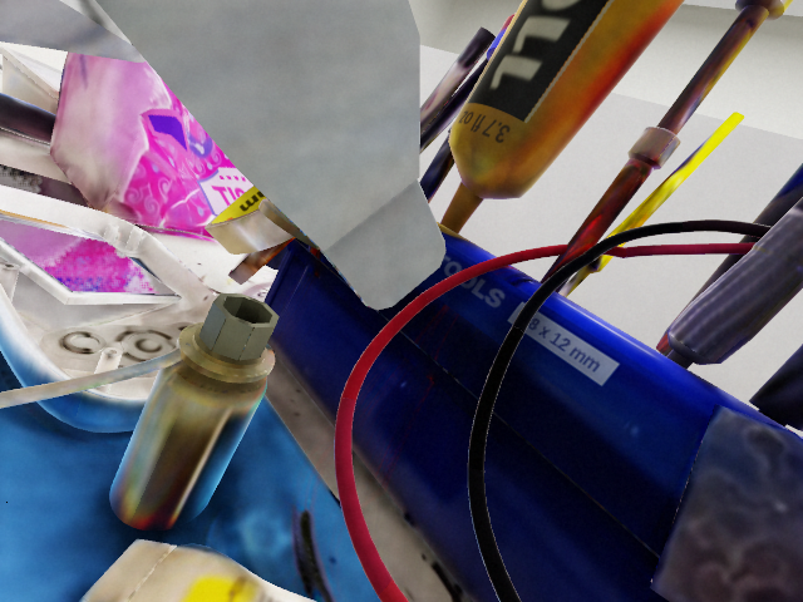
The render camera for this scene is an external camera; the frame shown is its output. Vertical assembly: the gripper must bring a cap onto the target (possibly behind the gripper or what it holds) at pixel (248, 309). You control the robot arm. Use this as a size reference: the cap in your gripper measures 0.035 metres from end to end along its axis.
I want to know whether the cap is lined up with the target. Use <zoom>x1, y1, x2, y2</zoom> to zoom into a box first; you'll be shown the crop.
<zoom>160, 180, 360, 380</zoom>
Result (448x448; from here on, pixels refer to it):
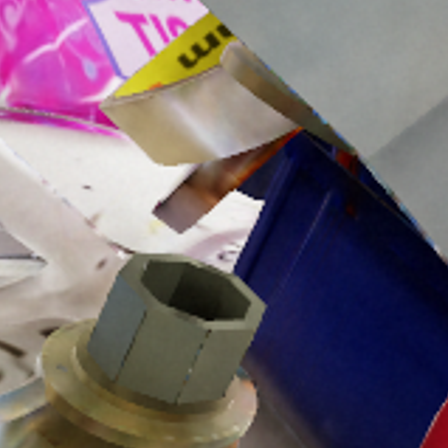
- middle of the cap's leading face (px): [323, 117]
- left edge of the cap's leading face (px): [221, 57]
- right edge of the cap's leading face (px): [416, 172]
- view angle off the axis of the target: 64 deg
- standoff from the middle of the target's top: 20 mm
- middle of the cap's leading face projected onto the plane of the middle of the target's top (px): [236, 299]
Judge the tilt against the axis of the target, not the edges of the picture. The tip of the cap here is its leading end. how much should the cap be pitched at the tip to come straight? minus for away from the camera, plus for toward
-2°
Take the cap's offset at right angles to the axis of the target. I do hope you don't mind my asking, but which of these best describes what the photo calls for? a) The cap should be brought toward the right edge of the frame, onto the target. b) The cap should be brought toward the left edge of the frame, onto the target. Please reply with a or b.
b
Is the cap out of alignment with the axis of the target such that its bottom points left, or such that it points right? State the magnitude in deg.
left, 4 deg
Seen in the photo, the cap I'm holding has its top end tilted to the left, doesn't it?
No
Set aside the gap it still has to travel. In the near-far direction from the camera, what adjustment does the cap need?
Move it nearer the camera.
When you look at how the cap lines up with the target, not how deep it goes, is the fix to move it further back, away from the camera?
No
